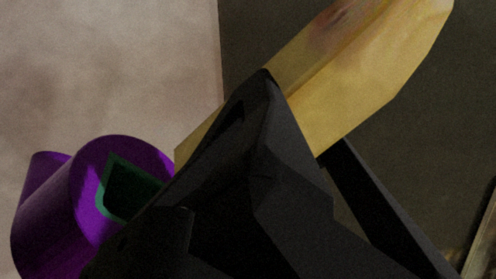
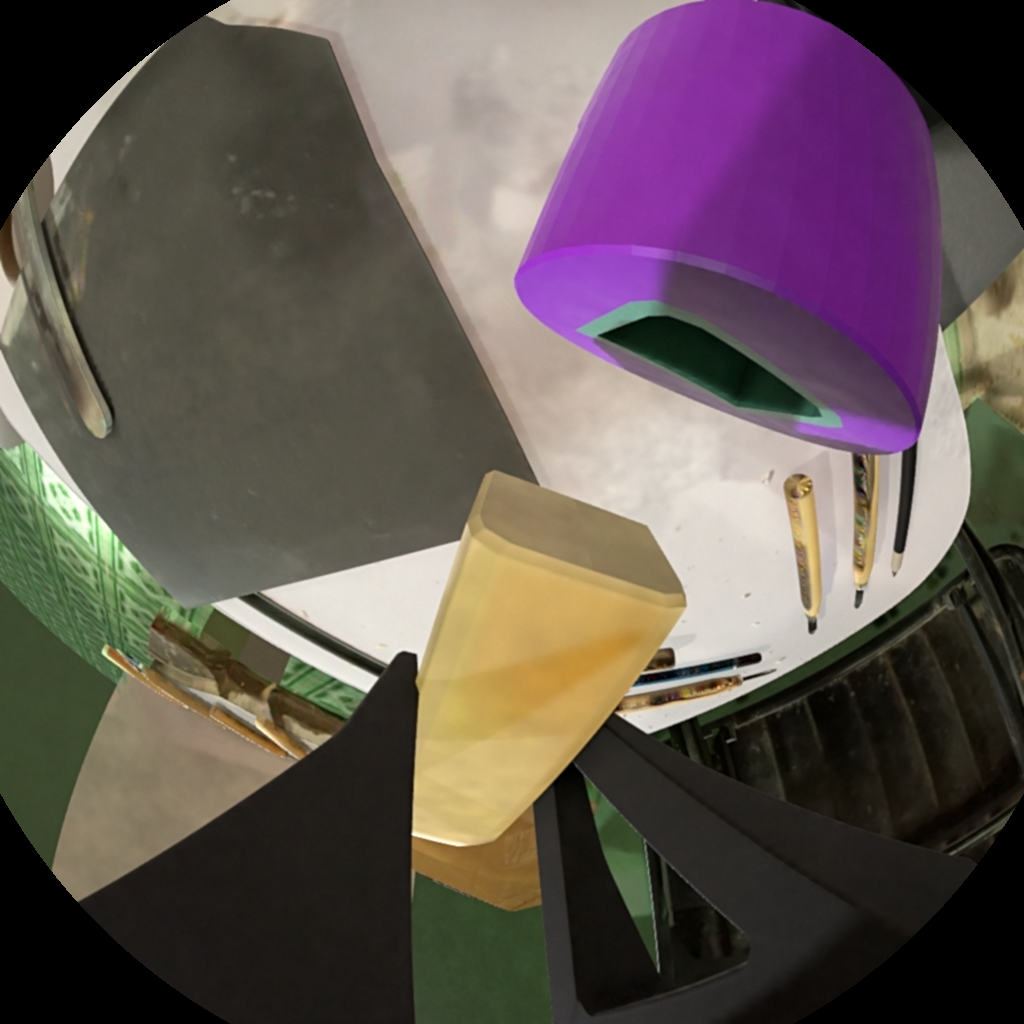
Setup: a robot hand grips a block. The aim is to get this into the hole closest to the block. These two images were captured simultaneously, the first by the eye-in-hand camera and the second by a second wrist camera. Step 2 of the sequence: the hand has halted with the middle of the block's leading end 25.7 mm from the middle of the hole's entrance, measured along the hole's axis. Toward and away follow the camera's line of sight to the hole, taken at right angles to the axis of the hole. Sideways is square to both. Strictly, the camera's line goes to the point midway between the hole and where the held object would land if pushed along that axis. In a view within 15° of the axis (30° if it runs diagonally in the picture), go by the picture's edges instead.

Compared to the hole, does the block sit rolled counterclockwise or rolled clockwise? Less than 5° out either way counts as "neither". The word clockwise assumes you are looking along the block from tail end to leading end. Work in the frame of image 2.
counterclockwise
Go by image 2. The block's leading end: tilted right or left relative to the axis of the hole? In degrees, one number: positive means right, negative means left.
2.9
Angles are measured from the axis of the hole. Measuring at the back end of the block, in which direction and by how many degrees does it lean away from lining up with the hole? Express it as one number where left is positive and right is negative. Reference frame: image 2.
+2.9°
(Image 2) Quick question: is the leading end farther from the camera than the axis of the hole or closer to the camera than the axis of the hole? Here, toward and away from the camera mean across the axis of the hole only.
closer
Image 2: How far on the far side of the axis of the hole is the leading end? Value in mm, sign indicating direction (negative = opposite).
-7.1
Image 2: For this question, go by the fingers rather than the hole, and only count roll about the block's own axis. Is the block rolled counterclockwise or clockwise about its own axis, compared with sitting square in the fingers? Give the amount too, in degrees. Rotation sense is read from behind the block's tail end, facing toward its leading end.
8.8° counterclockwise
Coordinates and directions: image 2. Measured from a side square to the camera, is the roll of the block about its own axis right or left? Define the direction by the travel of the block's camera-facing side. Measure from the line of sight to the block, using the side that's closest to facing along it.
right
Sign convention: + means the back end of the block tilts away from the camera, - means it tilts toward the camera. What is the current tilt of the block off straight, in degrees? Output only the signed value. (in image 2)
+7.1
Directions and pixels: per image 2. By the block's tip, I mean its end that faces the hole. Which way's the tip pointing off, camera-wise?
Toward the camera.
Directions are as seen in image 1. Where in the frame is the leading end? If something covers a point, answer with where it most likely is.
[203, 188]
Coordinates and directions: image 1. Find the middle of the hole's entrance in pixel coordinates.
[139, 199]
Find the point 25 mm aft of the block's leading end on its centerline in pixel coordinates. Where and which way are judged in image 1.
[250, 148]
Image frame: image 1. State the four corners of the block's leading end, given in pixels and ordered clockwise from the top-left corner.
[172, 151], [229, 179], [234, 226], [172, 199]
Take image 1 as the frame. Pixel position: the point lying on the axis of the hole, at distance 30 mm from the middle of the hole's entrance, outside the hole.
[188, 163]
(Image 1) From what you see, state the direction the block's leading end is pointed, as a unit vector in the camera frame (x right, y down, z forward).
[-0.67, 0.58, 0.47]
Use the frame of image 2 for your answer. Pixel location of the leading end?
[582, 529]
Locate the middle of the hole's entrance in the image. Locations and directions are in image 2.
[712, 370]
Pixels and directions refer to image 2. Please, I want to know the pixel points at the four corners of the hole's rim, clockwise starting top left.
[596, 335], [667, 308], [835, 421], [735, 406]
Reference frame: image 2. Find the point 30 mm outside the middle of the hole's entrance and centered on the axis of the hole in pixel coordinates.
[632, 571]
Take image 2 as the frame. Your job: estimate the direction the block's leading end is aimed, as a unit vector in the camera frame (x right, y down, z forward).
[0.33, -0.87, -0.37]
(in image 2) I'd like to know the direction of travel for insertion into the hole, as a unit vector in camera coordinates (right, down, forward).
[0.33, -0.91, -0.24]
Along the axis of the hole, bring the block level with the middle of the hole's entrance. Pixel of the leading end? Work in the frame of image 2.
[656, 333]
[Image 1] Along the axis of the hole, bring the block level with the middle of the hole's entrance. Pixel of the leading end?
[160, 217]
